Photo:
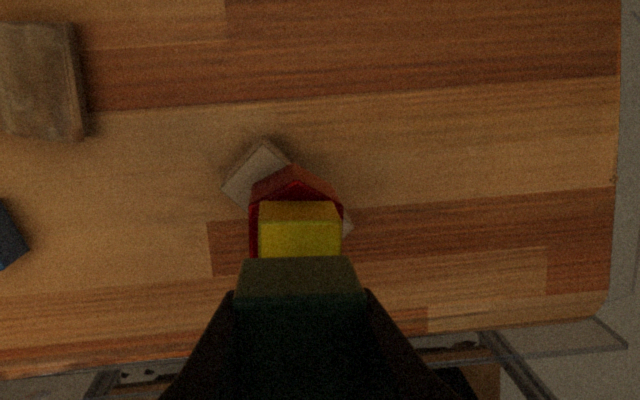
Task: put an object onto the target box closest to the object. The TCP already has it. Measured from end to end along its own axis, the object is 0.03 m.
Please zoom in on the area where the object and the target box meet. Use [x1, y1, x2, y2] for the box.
[180, 170, 410, 400]
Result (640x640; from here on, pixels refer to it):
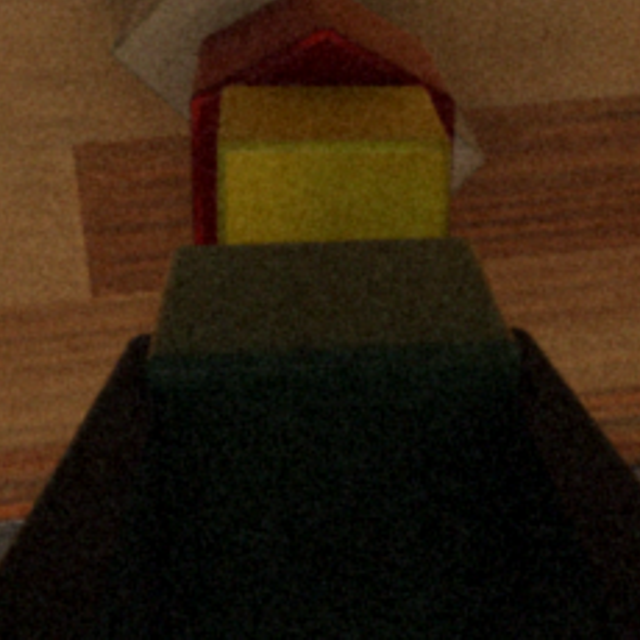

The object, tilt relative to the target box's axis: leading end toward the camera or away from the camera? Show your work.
Leading end at [325, 378]
20 mm back along its center line: [333, 468]
If it were straight, that would be at [336, 479]
The difference has a component of 10.8 px toward the camera
At about 10.63 px/mm, that's 10.8 / 10.63 = 1.0 mm
Its tail end leans asin(1.0 / 20) = 3° that way, so its leading end points away from the camera
Answer: Away

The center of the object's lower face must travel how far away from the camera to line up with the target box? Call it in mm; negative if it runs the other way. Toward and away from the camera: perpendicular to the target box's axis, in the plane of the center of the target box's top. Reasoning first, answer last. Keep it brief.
Leading end at [325, 378], target box at [335, 256]
Gap along the axis ≈ 38.3 mm
Pushed straight on, it lands at [311, 243]
Its miss has a component of 16.3 px toward the camera
Scale that way ≈ 7.65 px/mm
Offset = 16.3 / 7.65 = 2.1 mm
Answer: 2.1

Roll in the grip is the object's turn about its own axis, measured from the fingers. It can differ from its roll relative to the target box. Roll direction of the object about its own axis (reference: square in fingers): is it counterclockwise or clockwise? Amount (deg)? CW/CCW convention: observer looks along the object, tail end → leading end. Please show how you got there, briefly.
Across its leading end, its midline runs from [176, 384] to [472, 372]
Square in the fingers, that would run from [176, 380] to [472, 375]
So it's rolled about 1° counterclockwise
Answer: Counterclockwise, 1°

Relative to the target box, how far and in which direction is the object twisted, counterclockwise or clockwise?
It's twisted 2° counterclockwise.
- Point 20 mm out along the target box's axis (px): [345, 320]
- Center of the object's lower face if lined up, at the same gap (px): [355, 394]
